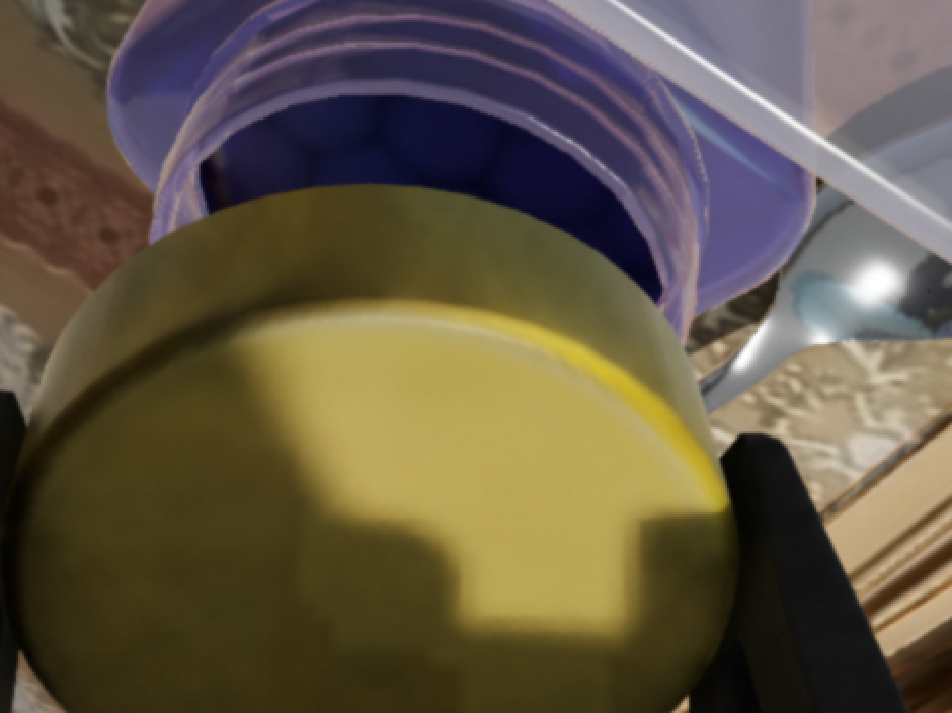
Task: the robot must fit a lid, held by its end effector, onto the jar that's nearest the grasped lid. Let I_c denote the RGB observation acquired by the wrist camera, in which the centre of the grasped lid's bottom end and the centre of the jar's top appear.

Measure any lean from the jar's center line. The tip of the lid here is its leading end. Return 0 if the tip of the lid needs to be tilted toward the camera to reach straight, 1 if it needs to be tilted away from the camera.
0

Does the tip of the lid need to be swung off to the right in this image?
Yes.

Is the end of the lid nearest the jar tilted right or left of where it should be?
left
